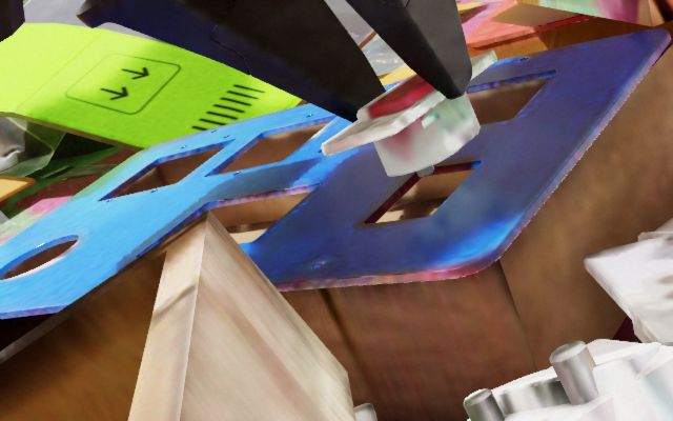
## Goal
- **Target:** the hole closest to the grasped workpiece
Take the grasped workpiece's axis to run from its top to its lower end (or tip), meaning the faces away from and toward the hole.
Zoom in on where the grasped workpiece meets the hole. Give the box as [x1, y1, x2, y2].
[300, 10, 550, 260]
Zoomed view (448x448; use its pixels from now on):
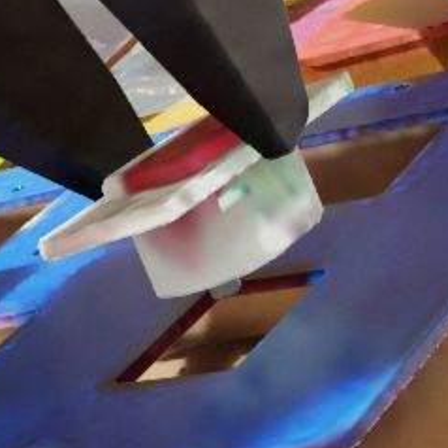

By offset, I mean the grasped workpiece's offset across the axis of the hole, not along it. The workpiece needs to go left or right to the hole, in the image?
Left

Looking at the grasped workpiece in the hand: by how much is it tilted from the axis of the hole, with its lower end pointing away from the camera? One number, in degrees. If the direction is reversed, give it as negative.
-6

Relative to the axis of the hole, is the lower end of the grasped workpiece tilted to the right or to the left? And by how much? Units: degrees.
4° right

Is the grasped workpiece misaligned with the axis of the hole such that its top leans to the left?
yes
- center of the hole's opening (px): (223, 325)
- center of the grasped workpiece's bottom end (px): (251, 275)
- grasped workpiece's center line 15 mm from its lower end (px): (209, 178)
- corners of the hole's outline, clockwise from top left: (112, 384), (215, 287), (330, 269), (233, 369)
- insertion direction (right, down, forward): [0.35, 0.89, 0.30]
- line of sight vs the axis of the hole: 72°
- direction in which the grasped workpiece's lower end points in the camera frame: [0.41, 0.89, 0.19]
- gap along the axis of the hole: 6 mm
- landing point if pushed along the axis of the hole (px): (263, 310)
